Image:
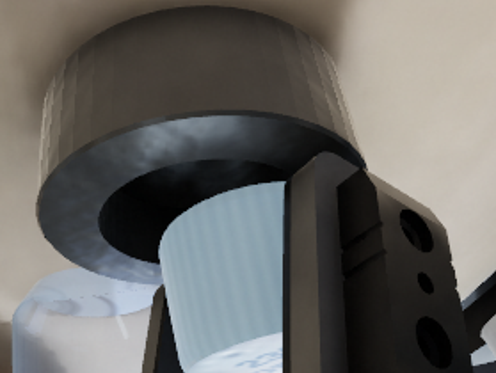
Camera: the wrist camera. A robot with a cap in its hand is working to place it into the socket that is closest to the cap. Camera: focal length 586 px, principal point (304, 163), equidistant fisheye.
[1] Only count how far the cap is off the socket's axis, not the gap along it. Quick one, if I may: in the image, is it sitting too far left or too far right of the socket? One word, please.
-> right
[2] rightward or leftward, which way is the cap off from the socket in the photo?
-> rightward
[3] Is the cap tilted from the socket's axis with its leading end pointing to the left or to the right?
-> left
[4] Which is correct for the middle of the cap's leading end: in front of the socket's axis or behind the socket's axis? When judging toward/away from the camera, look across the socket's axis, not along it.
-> behind
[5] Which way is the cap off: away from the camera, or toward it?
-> away
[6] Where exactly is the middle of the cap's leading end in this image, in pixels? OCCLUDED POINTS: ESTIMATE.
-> (257, 234)
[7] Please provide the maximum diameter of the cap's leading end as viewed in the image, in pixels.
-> 200 px
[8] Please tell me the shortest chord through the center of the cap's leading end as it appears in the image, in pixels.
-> 88 px
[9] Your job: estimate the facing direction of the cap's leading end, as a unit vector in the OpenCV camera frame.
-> [-0.23, -0.82, 0.52]
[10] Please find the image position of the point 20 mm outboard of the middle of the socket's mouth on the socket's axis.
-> (220, 333)
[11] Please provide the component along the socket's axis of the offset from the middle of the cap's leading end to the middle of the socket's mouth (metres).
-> 0.0030 m
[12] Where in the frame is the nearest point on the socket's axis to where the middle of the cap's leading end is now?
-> (207, 236)
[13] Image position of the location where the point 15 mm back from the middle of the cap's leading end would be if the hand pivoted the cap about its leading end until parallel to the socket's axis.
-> (272, 316)
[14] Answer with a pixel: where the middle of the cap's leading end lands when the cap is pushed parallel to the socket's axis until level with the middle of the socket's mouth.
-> (255, 218)
